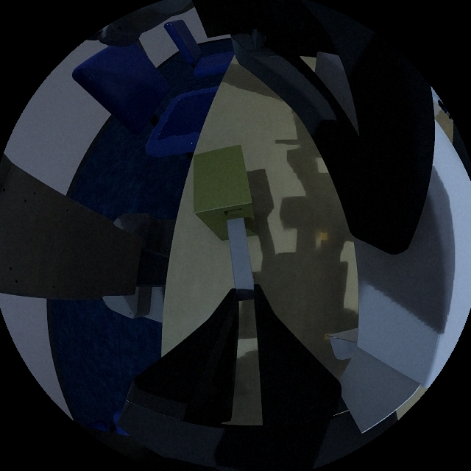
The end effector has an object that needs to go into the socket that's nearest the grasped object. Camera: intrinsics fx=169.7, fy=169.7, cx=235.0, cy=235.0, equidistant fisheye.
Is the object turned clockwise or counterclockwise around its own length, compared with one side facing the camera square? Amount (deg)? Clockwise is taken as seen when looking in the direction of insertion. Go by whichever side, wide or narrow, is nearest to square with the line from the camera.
Hard to tell from this view: somewhere between 21° clockwise and 7° counterclockwise. I'd look again from closer, or from another side.

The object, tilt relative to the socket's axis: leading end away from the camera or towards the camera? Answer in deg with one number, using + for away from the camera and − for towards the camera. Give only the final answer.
7

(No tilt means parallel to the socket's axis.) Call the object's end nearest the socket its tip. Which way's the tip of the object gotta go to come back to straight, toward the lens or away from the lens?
Toward

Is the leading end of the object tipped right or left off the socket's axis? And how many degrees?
left, 1°

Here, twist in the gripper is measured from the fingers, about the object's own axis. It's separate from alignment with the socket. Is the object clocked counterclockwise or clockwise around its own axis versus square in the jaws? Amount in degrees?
Can't tell exactly from this view: somewhere between 26° clockwise and 2° counterclockwise. A closer look or another angle would help.

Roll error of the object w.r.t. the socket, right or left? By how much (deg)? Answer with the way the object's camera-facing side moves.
Hard to tell from this view: probably between 4° left and 24° right. I'd look again from closer, or from another side.

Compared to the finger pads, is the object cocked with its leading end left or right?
left

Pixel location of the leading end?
(235, 220)

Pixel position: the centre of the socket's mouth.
(233, 211)

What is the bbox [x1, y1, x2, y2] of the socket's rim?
[223, 208, 243, 215]

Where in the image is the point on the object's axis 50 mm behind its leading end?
(245, 295)

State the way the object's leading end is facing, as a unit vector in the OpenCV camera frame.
[-0.12, -0.91, 0.39]

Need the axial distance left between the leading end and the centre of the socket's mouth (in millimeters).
6 mm

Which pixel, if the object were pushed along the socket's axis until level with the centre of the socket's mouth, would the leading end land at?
(234, 213)

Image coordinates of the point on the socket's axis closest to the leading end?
(234, 219)
